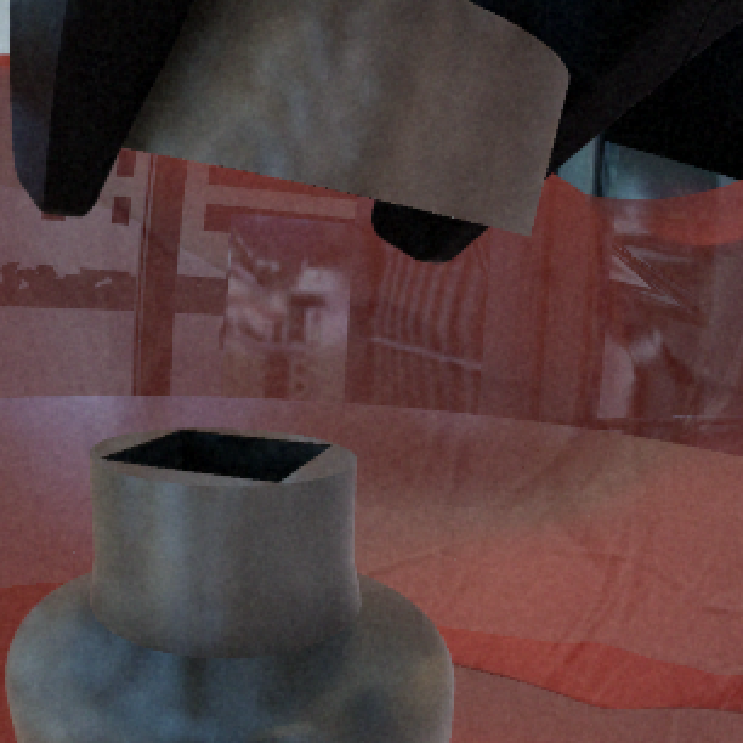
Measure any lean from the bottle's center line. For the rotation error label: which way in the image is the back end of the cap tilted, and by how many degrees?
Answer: Right, 8°
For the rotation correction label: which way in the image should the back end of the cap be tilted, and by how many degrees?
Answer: Left, 8°
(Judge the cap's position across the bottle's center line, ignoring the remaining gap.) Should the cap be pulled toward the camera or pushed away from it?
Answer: pushed
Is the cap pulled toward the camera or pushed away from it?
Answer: pulled
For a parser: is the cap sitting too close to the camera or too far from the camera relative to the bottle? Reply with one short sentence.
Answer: It is too close to the camera.
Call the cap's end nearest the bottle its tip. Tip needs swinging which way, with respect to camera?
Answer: Toward the camera.
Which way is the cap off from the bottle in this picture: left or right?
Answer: right
